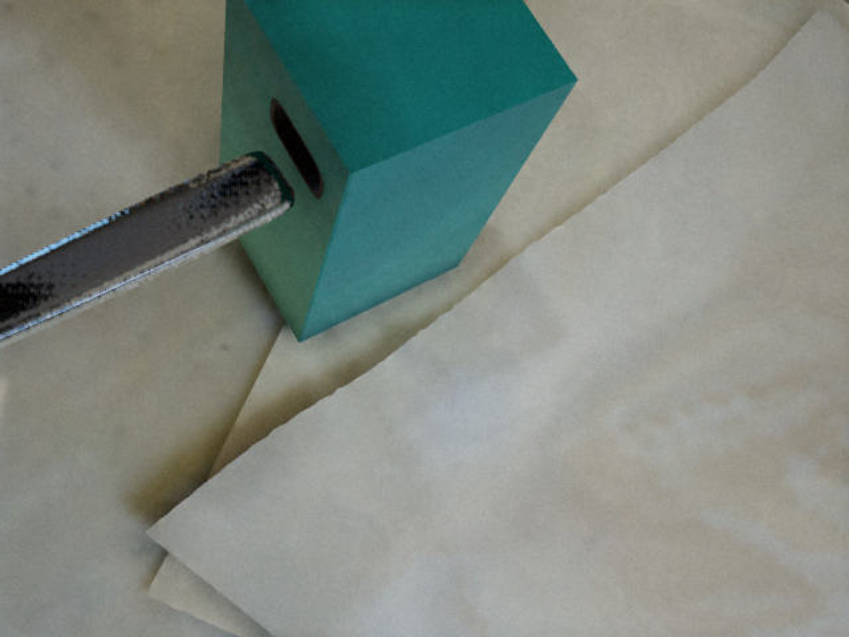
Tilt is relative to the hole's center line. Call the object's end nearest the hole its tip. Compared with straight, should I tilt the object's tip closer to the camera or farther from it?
Closer to the camera.

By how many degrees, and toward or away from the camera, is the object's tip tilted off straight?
3 degrees, away from the camera.

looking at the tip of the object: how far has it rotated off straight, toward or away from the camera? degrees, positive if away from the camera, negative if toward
+3°

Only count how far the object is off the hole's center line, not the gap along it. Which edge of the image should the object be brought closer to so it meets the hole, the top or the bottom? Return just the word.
top

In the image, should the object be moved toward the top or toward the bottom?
Top

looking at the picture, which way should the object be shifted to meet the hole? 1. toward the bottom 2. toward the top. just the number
2

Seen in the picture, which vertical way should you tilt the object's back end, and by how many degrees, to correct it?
Up, 3°
